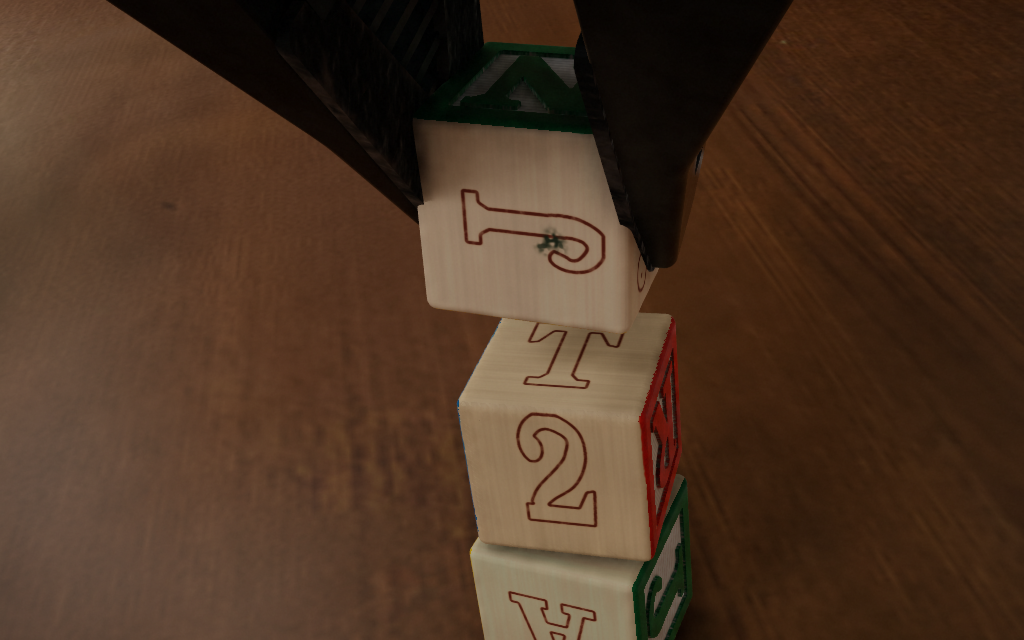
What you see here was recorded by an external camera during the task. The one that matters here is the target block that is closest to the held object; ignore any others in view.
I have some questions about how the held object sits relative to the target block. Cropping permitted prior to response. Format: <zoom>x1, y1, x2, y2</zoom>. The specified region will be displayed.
<zoom>210, 20, 780, 590</zoom>
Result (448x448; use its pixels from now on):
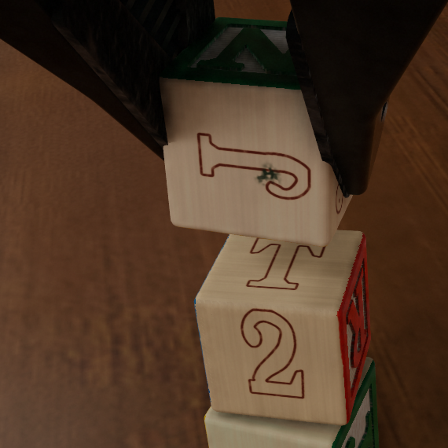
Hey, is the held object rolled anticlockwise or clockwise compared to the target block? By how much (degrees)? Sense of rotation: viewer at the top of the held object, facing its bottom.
Clockwise, 3°
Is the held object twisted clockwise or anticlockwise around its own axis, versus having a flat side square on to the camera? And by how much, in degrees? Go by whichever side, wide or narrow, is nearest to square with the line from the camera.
Clockwise, 18°
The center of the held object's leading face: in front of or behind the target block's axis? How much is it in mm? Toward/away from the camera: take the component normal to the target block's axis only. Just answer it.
In front, 6.7 mm
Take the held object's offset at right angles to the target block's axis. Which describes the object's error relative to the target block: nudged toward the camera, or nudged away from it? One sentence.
It's nudged toward the camera.
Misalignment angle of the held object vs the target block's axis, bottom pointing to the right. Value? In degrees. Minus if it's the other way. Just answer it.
-3
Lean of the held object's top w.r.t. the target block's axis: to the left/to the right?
Right
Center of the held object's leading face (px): [271, 198]
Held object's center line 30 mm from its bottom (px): [266, 49]
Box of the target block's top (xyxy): [190, 222, 366, 310]
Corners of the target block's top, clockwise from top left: [232, 222], [366, 228], [340, 310], [190, 299]
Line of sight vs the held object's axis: 60°
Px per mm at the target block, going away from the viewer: 2.6
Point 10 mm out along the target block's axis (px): [277, 221]
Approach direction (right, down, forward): [0.11, 0.85, 0.52]
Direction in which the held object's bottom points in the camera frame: [0.05, 0.85, 0.53]
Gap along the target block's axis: 19.0 mm
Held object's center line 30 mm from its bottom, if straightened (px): [255, 49]
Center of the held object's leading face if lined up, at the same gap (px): [273, 182]
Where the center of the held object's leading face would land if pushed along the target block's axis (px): [280, 281]
